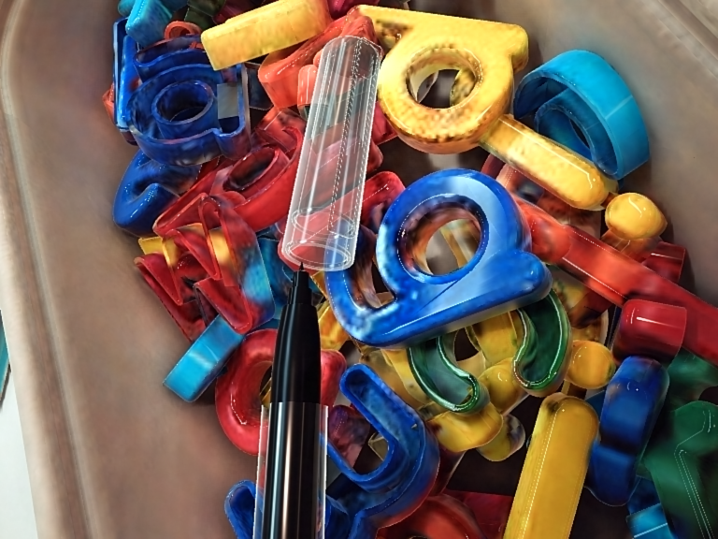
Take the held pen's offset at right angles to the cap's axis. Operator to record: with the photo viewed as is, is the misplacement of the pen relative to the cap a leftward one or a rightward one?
Leftward

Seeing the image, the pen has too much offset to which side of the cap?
The left

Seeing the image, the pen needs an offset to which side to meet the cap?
The right

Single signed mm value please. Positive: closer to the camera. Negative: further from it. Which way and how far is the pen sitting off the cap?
2

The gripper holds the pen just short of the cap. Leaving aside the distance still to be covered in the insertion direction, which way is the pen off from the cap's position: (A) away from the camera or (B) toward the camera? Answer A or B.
B

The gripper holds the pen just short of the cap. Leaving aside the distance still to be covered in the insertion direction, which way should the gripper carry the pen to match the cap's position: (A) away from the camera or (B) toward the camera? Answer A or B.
A

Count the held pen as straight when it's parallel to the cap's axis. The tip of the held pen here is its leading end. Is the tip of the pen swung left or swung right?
It's swung left.

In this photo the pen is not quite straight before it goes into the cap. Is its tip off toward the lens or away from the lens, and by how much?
Away from the lens, 2°

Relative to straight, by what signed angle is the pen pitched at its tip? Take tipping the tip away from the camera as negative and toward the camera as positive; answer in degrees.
-2°

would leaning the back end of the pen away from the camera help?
yes
